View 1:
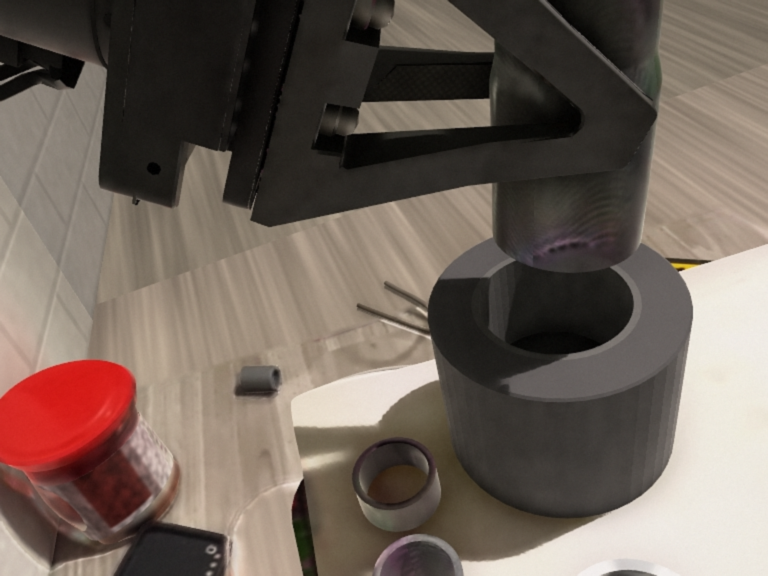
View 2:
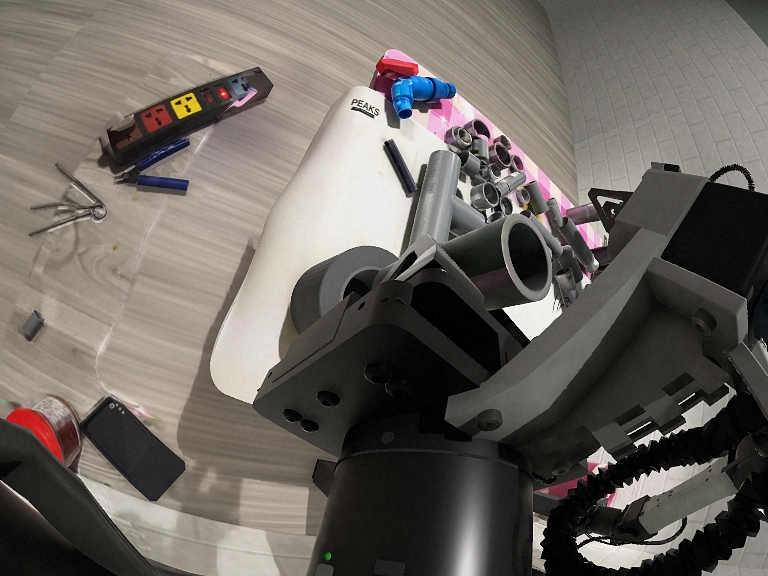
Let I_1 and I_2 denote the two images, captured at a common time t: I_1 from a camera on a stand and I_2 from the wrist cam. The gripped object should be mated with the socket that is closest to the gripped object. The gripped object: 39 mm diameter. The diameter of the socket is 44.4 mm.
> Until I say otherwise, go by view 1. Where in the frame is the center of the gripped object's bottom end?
(565, 230)
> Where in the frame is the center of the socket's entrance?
(553, 299)
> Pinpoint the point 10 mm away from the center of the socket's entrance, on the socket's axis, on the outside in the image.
(553, 274)
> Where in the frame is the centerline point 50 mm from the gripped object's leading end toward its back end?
(574, 45)
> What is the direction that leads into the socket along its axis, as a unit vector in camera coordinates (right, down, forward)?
[0.18, 0.74, 0.65]
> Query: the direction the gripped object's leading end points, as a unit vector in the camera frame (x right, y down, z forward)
[0.12, 0.79, 0.61]
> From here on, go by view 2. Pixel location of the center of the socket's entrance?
(373, 303)
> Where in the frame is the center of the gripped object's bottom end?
(400, 296)
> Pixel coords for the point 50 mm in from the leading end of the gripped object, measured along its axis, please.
(461, 277)
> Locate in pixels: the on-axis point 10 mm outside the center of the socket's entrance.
(382, 301)
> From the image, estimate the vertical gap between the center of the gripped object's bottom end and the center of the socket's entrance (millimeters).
25.5 mm
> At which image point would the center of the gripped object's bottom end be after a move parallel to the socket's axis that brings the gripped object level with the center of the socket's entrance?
(377, 299)
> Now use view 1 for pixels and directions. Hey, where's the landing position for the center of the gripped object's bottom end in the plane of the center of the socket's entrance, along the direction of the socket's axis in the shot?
(566, 300)
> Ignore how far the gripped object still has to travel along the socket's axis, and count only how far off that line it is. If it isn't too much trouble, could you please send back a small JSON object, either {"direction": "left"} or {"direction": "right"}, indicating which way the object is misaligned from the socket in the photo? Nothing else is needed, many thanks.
{"direction": "right"}
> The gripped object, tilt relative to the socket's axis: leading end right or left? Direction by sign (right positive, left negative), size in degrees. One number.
-3
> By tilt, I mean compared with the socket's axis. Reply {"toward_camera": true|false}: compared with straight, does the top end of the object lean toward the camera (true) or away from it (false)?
{"toward_camera": false}
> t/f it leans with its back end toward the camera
false
